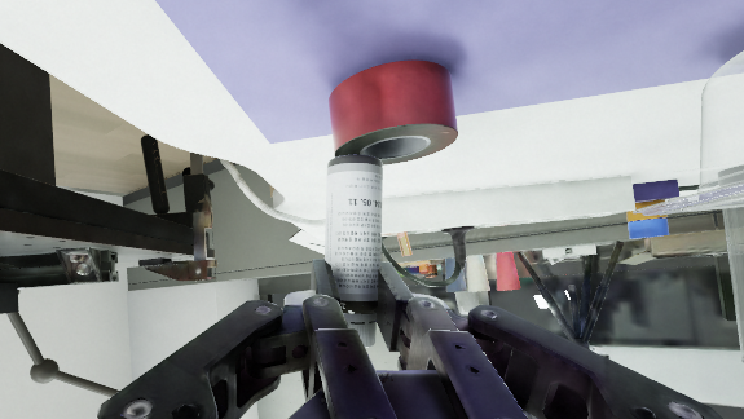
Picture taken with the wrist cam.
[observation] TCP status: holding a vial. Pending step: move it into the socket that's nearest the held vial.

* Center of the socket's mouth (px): (394, 148)
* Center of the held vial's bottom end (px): (354, 161)
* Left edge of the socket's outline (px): (363, 153)
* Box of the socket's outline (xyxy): [363, 137, 427, 158]
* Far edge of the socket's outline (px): (394, 157)
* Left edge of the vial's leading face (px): (327, 161)
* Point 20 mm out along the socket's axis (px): (399, 194)
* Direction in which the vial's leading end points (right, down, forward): [0.03, -1.00, 0.02]
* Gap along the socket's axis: 4.0 mm
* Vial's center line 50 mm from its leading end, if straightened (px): (366, 276)
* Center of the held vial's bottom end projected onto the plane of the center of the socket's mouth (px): (354, 152)
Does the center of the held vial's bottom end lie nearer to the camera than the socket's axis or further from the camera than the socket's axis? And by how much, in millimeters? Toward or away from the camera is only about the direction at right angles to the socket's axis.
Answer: Nearer, 4.3 mm
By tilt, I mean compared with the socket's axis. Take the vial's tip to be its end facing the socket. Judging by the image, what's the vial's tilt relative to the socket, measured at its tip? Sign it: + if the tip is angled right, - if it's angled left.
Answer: 7°
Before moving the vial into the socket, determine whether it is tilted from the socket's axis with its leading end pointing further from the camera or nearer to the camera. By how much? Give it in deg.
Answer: 0°
